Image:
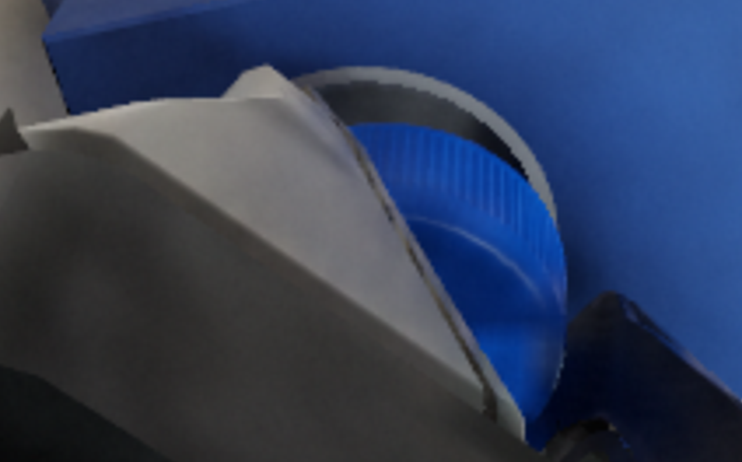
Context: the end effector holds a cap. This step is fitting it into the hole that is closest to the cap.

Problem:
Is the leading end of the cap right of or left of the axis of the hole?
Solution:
Right

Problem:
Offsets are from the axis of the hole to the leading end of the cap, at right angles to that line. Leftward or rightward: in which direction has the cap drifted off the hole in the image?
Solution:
Rightward

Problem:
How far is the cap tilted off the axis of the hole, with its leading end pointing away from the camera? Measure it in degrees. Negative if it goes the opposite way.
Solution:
-1.3

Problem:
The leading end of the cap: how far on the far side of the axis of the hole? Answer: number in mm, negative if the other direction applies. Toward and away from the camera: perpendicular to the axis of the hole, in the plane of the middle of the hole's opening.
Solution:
-0.6

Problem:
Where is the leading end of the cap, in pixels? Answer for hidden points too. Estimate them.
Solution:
(390, 274)

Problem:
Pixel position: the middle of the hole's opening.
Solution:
(371, 235)

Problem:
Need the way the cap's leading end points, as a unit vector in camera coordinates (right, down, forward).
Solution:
[0.05, -0.46, 0.89]

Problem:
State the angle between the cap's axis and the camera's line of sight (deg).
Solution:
33.7°

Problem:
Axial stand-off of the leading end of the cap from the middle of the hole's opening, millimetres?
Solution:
6.9 mm

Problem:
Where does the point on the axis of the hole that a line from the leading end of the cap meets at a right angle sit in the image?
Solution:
(364, 276)

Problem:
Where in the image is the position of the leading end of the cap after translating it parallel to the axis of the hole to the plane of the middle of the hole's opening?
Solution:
(396, 233)
